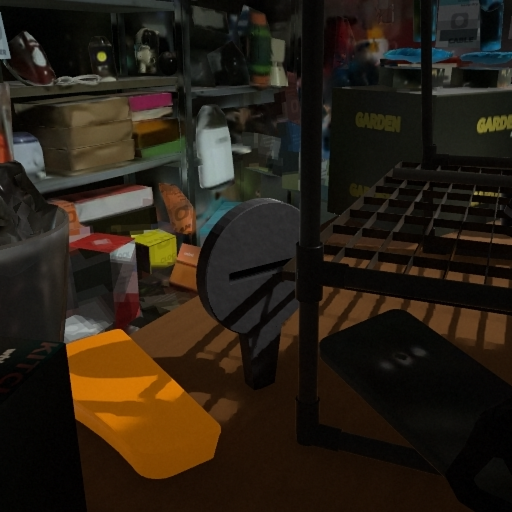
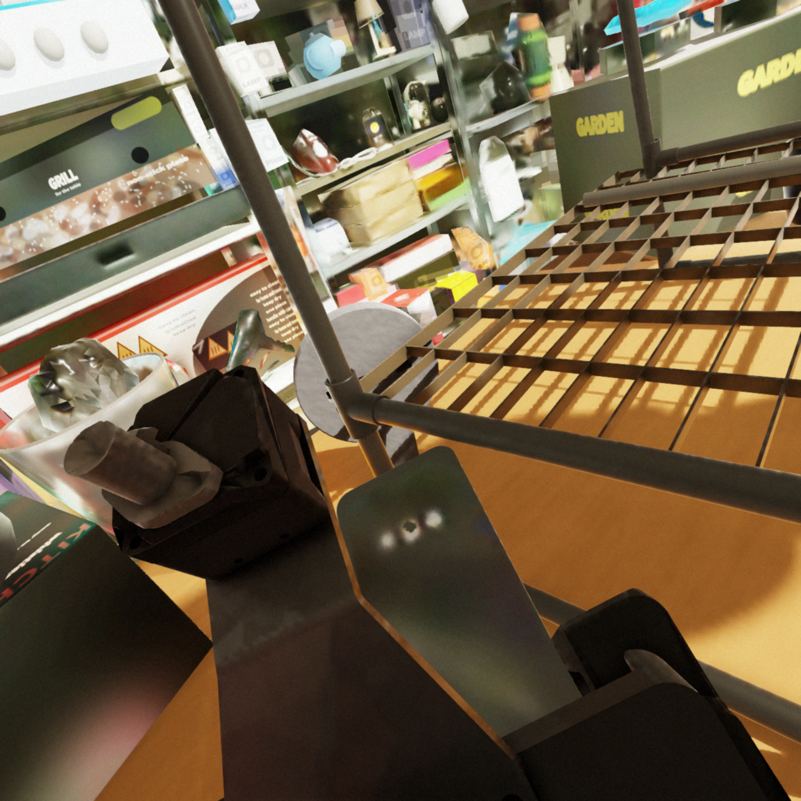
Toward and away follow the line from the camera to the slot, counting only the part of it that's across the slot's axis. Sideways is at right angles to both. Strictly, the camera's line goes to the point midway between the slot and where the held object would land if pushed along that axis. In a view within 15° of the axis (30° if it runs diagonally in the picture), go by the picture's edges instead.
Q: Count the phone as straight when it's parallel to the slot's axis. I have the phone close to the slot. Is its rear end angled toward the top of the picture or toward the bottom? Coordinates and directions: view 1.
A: Bottom

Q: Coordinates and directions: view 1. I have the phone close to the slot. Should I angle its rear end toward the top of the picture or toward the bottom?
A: Top

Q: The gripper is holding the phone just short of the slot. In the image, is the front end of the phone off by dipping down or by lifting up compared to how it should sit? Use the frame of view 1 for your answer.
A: up

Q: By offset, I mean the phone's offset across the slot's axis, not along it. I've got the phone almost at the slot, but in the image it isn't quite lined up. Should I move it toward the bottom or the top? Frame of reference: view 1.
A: top

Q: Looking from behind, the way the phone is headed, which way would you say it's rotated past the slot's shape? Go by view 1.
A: Counterclockwise.

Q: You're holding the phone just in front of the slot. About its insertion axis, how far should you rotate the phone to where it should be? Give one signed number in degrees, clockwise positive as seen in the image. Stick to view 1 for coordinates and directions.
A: +8°

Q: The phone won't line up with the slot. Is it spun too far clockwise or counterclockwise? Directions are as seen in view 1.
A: It's spun 8° too far counterclockwise.

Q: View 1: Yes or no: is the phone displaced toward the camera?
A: Yes

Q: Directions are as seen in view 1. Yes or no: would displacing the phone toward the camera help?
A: No
